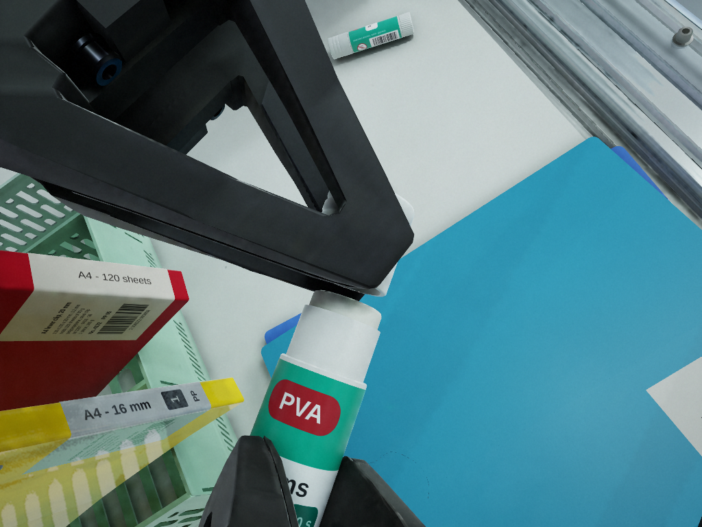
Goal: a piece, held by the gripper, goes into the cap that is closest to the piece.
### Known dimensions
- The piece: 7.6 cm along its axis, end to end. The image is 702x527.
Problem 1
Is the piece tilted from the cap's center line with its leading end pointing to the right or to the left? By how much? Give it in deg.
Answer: 0°
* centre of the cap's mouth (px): [342, 280]
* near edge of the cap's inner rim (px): [344, 273]
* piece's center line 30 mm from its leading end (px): [299, 438]
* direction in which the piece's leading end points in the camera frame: [0.34, -0.92, 0.19]
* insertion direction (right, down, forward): [0.34, -0.92, 0.18]
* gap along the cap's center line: 3.9 mm
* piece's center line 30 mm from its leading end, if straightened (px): [298, 437]
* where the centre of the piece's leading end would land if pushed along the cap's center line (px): [354, 285]
